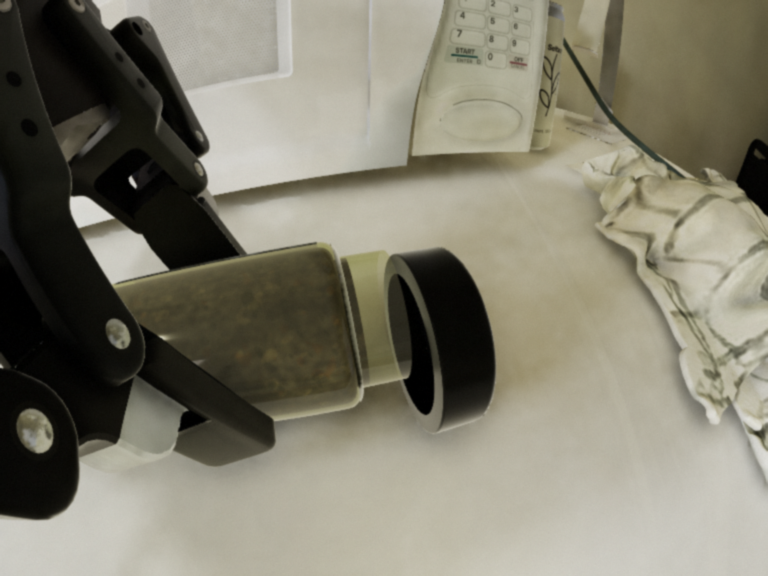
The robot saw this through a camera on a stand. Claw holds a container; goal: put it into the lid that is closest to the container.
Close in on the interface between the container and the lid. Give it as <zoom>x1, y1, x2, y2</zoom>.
<zoom>170, 80, 580, 490</zoom>
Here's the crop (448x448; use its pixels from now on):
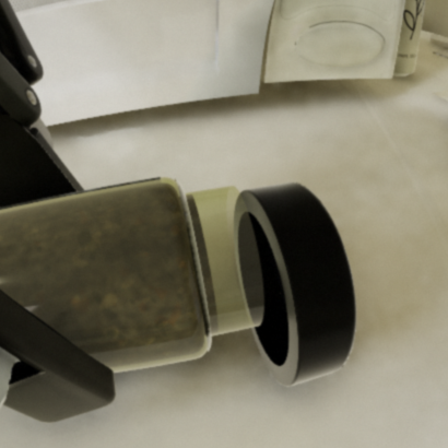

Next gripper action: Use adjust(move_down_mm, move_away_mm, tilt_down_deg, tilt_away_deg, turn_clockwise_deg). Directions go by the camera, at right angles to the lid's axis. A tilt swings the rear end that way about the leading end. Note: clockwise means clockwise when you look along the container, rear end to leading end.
adjust(8.4, -7.8, 1, -1, 0)
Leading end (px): (242, 256)
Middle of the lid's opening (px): (259, 289)
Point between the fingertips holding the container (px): (84, 312)
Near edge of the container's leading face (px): (257, 248)
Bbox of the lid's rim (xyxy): [238, 211, 288, 365]
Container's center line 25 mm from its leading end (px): (140, 274)
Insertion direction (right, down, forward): [0.96, -0.18, 0.20]
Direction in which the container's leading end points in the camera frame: [0.97, -0.17, 0.17]
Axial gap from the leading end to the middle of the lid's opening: 0.5 mm
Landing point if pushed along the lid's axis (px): (244, 255)
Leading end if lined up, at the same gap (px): (257, 290)
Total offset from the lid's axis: 11.5 mm
